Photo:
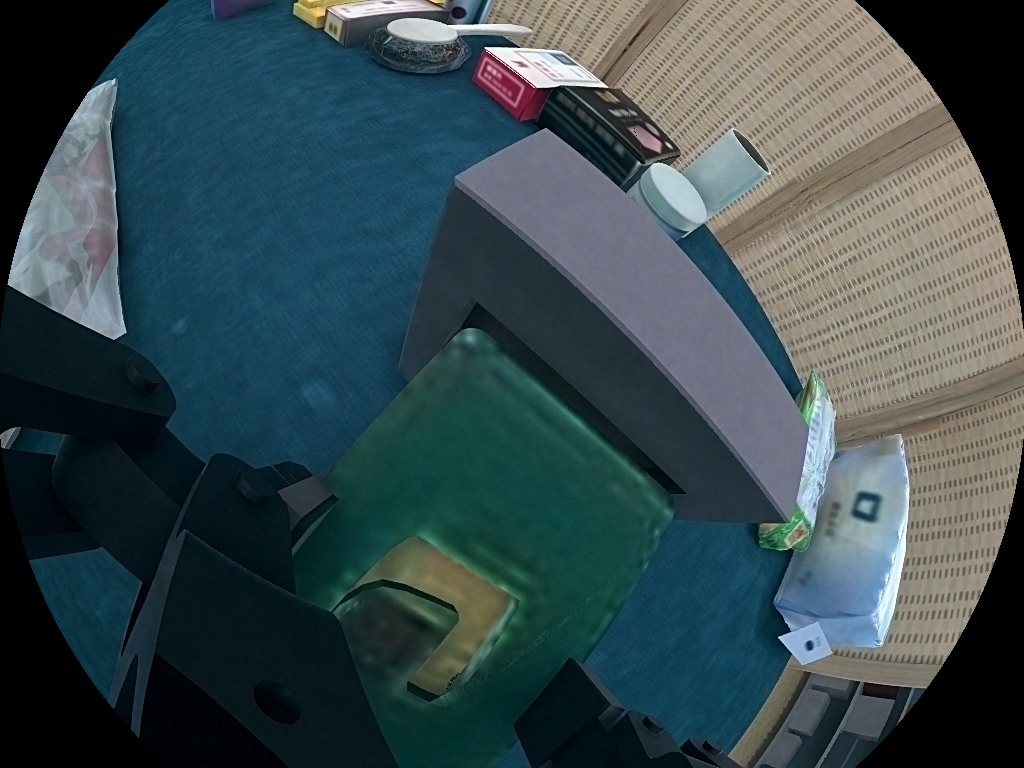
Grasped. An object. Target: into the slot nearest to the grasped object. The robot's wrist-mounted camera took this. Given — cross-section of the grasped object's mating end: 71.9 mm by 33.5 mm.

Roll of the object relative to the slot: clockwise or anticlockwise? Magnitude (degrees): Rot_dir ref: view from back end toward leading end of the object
Anticlockwise, 1°
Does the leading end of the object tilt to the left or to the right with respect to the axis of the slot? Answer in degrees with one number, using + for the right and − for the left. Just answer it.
0
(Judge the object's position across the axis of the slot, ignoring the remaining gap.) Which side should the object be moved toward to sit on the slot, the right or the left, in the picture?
left
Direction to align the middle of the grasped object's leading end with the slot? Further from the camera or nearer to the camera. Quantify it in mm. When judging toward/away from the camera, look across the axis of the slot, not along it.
Nearer, 1.7 mm
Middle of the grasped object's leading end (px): [556, 431]
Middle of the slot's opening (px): [558, 419]
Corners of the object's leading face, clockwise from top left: [475, 323], [676, 499], [606, 497], [447, 367]
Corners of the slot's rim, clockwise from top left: [470, 296], [687, 494], [608, 492], [439, 350]
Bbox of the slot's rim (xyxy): [439, 296, 687, 494]
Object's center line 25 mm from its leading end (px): [505, 508]
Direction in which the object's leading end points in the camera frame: [0.55, -0.73, 0.41]
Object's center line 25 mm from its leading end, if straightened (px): [505, 508]
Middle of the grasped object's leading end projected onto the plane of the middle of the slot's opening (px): [561, 424]
